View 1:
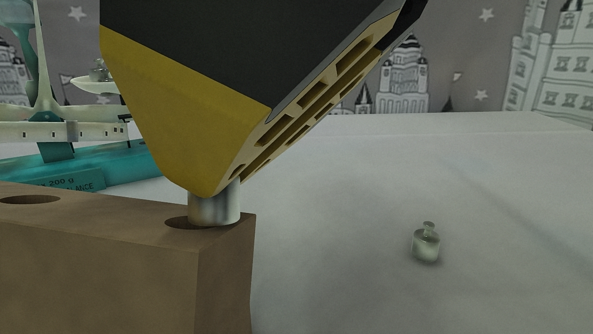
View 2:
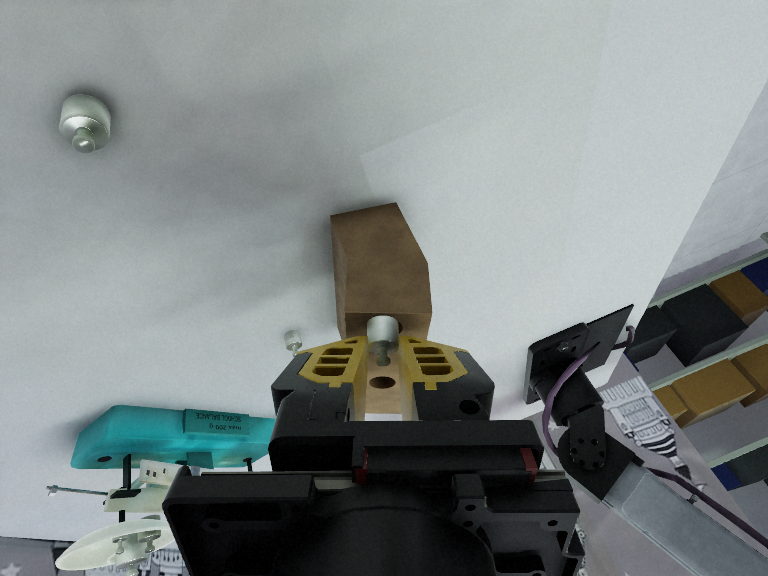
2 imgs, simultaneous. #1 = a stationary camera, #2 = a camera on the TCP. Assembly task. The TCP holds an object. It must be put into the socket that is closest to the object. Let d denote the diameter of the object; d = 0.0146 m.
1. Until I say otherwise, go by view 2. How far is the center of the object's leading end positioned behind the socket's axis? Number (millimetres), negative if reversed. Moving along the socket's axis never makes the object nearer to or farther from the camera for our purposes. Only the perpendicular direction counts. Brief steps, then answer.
View 2: leading end at [382, 323], socket at [386, 328]
View 1: leading end at [214, 220], socket at [193, 222]
Let g be the gap along the axis, d the offset away from view 2's camera, and s the offset to the right in view 2
s ≈ -1.9 mm
In view 2 it looks -2.5 mm out along the axis: 0.83 g + 0.56 d = -2.5
In view 1 it looks 5.8 mm across the axis (right is positive): -0.91 d - 0.42 s = 5.8
Solving: g = 0.7 mm, d = -5.5 mm
Answer: -5.5
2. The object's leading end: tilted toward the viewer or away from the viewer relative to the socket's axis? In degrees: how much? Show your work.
Leading end at [382, 323]
20 mm back along its center line: [383, 362]
If it were straight, that would be at [382, 360]
The difference has a component of 1.7 px away from the viewer
At about 1.14 px/mm, that's 1.7 / 1.14 = 1.5 mm
Its tail end leans asin(1.5 / 20) = 4° that way, so its leading end points toward the viewer
Answer: toward, 4°
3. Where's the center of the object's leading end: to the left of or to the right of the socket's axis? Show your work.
Leading end at [382, 323], socket at [386, 328]
Gap along the axis ≈ 0.7 mm
Pushed straight in, it lands at [382, 321]
Its miss has a component of 4.0 px to the left
Scale that way ≈ 2.12 px/mm
Offset = 4.0 / 2.12 = 1.9 mm
Answer: left
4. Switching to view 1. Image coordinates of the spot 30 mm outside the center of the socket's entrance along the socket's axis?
[199, 116]
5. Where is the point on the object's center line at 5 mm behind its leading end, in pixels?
[214, 203]
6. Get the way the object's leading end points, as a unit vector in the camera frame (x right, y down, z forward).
[-0.01, 1.00, 0.08]
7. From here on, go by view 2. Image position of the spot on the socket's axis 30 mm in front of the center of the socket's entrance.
[387, 386]
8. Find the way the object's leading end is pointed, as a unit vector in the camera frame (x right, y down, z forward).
[-0.02, -0.82, 0.57]
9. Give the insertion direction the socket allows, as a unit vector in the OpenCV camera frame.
[0.00, -0.78, 0.63]
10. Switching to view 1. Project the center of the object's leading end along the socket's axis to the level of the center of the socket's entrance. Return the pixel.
[214, 222]
